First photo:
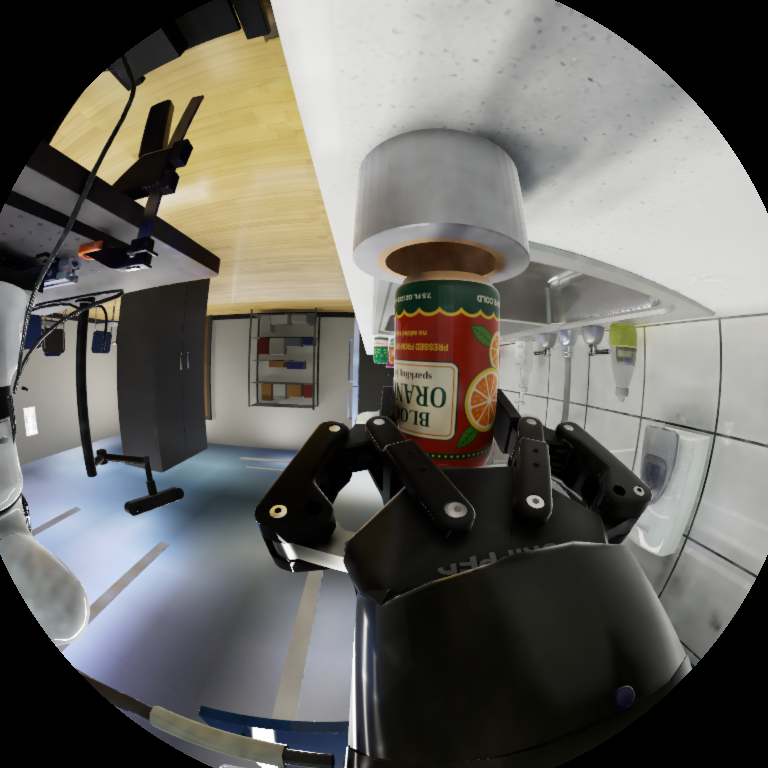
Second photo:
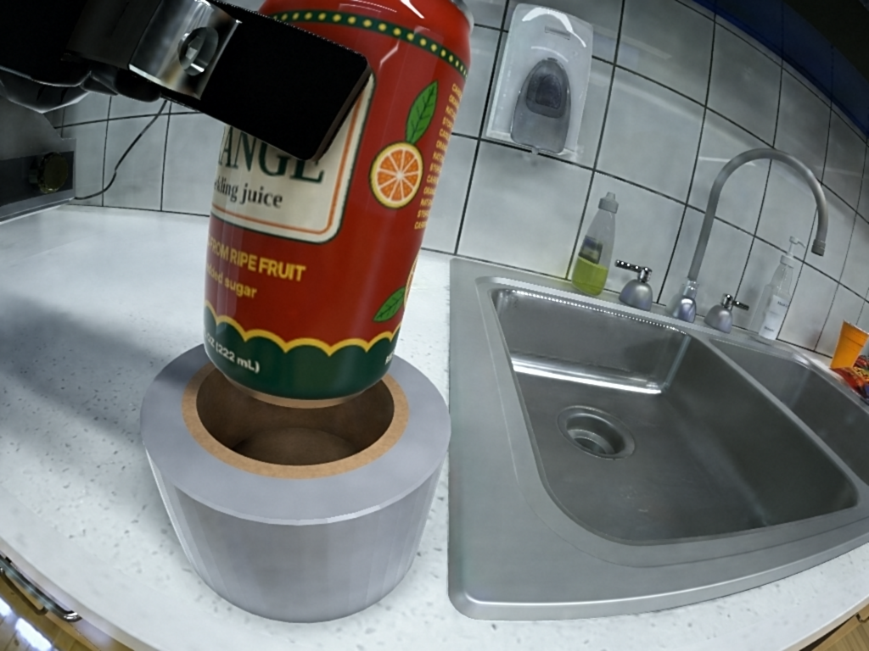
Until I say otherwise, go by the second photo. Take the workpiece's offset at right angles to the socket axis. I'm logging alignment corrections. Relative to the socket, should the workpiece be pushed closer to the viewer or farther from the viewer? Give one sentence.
It should be pushed closer to the viewer.
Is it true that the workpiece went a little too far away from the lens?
Yes
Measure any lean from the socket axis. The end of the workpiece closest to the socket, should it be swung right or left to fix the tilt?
It should be swung right.
